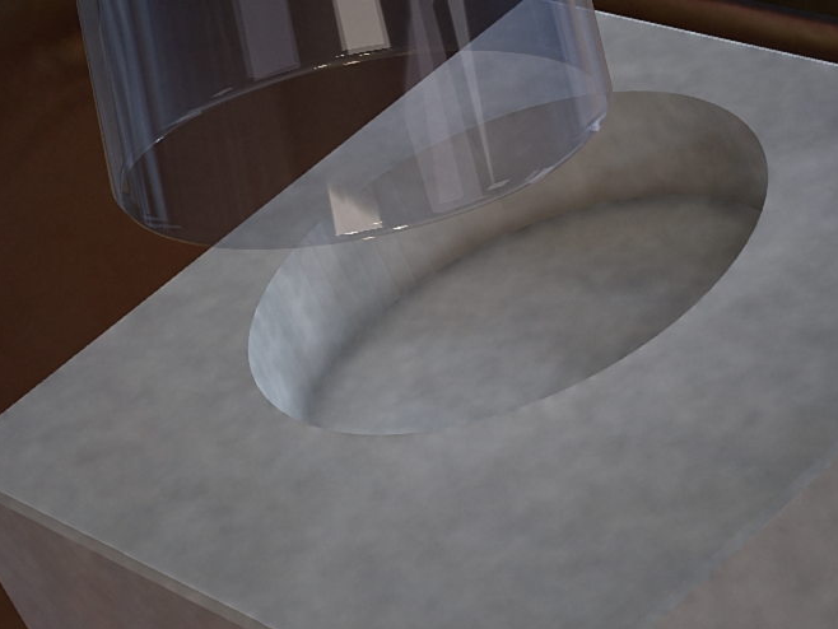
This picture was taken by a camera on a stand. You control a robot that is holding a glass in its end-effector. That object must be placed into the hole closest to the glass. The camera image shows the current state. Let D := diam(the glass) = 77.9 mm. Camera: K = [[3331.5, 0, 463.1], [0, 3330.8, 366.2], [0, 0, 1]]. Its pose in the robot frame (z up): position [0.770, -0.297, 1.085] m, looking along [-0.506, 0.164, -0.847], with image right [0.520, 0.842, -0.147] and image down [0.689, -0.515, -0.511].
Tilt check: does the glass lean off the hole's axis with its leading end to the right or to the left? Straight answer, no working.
left

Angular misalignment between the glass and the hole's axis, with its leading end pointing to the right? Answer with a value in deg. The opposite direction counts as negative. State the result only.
-13

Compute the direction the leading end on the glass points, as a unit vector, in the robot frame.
[0.50, -0.24, -0.84]

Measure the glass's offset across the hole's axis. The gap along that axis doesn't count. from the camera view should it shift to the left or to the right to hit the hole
to the right

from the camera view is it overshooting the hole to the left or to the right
to the left

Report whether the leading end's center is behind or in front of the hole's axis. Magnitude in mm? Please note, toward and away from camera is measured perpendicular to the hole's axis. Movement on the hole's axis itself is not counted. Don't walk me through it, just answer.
behind, 29.5 mm

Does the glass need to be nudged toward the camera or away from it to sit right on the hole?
Toward it

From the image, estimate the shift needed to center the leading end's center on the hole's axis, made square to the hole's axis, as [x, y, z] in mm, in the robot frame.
[27.8, 5.6, 14.5]

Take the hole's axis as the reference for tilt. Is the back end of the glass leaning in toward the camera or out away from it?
away

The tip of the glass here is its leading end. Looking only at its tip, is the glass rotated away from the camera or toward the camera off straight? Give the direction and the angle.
Toward the camera, 6°
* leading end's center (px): (363, 144)
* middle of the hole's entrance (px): (503, 254)
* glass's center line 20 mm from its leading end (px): (337, 22)
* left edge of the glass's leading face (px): (116, 202)
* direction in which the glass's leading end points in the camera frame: [0.18, 0.89, 0.42]
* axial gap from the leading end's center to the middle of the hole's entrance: 11.2 mm
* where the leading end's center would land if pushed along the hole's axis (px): (391, 202)
